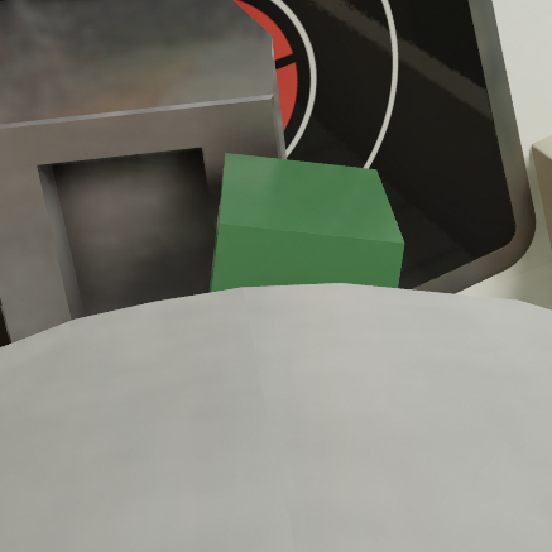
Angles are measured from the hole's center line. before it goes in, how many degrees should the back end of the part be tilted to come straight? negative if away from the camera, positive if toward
-13°
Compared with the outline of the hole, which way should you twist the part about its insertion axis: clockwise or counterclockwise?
Twist it counterclockwise.
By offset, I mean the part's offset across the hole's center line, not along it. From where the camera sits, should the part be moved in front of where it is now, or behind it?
behind
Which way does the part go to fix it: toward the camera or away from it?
Away from the camera, 6 mm.
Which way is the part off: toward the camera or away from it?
Toward the camera, 6 mm.
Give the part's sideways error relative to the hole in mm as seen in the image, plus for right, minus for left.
+27 mm
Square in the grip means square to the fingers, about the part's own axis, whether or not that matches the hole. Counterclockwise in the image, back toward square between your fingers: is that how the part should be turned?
Yes
